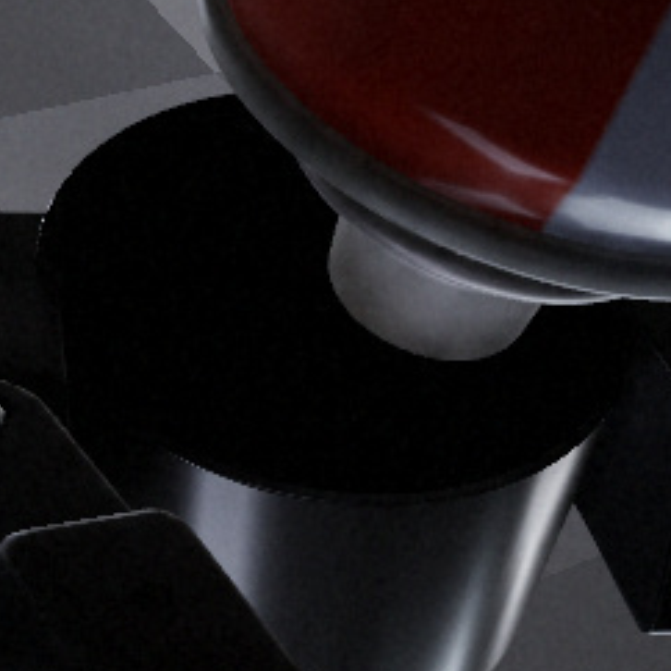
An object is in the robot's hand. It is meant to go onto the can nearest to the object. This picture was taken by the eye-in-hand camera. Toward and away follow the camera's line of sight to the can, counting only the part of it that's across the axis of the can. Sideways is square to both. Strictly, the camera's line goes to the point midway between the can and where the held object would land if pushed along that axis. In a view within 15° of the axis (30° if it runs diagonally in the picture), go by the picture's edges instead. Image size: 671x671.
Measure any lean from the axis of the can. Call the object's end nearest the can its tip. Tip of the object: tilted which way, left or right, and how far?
7° to the left

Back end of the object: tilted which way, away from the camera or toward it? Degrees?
Away from the camera, 4°

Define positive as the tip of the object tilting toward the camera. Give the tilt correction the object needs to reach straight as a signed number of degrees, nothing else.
-4

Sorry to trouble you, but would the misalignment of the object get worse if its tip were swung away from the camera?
No

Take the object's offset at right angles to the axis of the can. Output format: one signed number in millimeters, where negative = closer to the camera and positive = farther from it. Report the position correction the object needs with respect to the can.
-7

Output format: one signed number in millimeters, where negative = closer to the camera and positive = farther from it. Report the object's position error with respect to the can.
7

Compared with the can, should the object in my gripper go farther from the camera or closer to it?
It should go closer to the camera.

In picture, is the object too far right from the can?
No

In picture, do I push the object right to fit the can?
Yes

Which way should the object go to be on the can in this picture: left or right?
right
